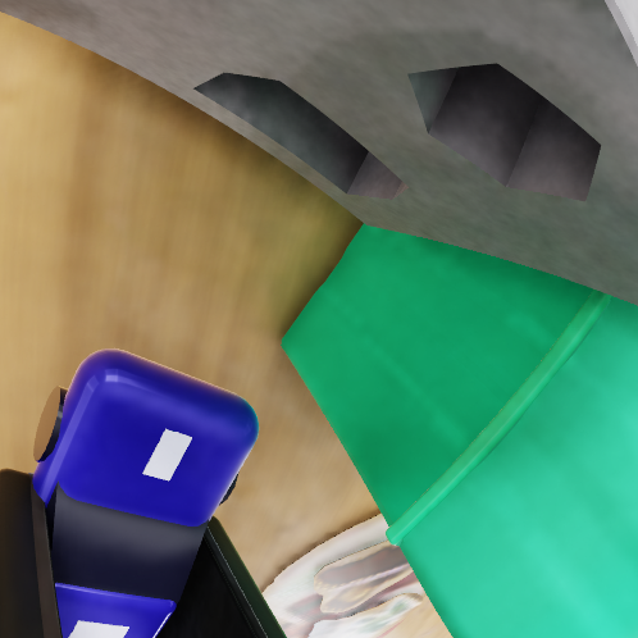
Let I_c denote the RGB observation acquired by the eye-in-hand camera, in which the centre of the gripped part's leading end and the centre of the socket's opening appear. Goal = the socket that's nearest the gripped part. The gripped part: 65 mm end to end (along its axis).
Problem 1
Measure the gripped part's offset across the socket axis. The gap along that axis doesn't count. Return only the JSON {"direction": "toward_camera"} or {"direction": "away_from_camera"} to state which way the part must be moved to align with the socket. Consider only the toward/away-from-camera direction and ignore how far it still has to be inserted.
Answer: {"direction": "away_from_camera"}
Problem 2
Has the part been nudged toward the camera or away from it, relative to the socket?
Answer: Toward it
